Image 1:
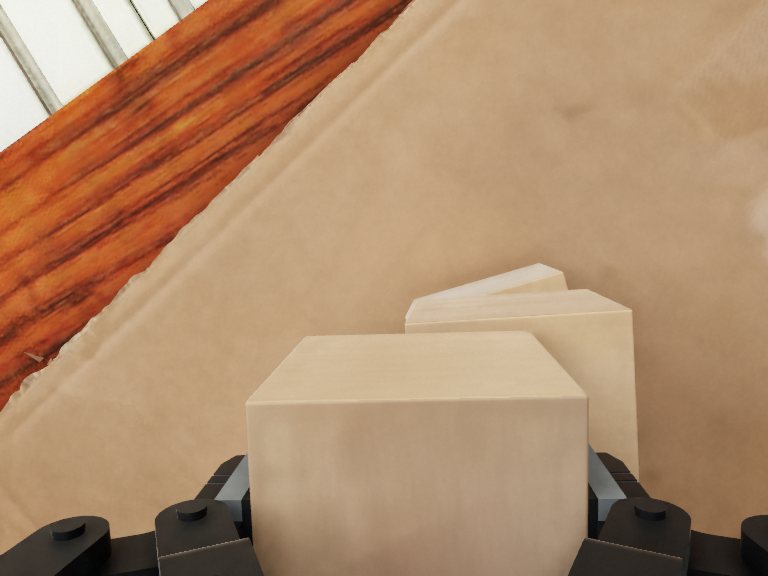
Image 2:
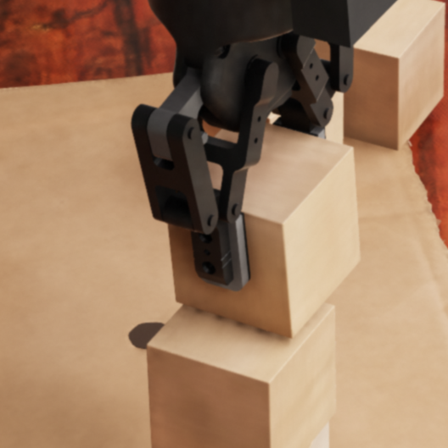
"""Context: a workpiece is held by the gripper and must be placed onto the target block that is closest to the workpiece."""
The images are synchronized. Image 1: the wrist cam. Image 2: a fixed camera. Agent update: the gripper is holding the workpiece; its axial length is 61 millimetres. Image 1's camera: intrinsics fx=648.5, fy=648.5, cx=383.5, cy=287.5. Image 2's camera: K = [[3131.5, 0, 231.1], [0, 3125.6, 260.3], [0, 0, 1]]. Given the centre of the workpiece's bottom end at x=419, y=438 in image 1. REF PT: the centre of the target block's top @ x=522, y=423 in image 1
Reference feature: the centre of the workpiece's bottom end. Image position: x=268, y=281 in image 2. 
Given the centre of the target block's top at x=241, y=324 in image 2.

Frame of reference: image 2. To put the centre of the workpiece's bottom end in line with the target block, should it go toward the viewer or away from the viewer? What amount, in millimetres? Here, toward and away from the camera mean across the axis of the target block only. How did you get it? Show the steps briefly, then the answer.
Image 2: leading end at x=268, y=281, target block at x=241, y=324
Image 1: leading end at x=419, y=438, target block at x=522, y=423
Let g be the gap along the axis, d the offset away from image 2's camera, and s the offset to the right in image 2
s ≈ 12.1 mm
In image 2 it looks 18.2 mm out along the axis: 0.8 g + 0.6 d = 18.2
In image 1 it looks -27.4 mm across the axis (right is positive): -0.97 d - 0.24 s = -27.4
Solving: g = 3.8 mm, d = 25.3 mm
=> 25.3 mm toward
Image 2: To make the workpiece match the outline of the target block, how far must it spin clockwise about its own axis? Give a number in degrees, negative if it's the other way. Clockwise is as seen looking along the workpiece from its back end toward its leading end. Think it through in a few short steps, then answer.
Across its leading end, its midline runs from x=211, y=263 to x=327, y=299
Matched to the target block, that would run from x=209, y=265 to x=328, y=297
So it's rolled about 2° clockwise
=> -2
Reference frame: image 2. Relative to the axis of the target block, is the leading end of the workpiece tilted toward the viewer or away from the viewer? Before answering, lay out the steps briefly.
If it were straight, the workpiece would be seen about 54° from end-on
It's seen about 52° from end-on
Its back end leans 54 - 52 = 2° toward the viewer, so its leading end points away from the viewer
=> away
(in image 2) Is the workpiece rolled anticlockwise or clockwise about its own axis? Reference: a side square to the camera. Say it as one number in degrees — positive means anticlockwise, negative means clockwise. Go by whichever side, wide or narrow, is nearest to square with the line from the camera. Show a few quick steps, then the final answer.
Across its leading end, its midline runs from x=211, y=263 to x=327, y=299
Square to the camera, that would run from x=201, y=287 to x=335, y=275
So it's rolled about 33° clockwise
=> -33
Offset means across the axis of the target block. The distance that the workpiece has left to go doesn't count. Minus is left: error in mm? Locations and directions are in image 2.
12.1 mm
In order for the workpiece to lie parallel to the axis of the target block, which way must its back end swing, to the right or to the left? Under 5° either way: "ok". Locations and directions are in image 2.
ok
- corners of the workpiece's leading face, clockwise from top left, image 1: x=304, y=335, x=529, y=330, x=531, y=539, x=314, y=540
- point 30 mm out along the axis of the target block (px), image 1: x=536, y=463
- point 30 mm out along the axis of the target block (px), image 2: x=239, y=267
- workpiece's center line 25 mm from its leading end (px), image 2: x=264, y=235
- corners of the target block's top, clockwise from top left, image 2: x=214, y=268, x=336, y=305, x=269, y=383, x=144, y=344
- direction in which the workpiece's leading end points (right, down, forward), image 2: [0.08, 0.79, 0.61]
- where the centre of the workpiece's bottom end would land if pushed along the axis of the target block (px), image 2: x=268, y=288
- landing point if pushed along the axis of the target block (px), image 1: x=419, y=434
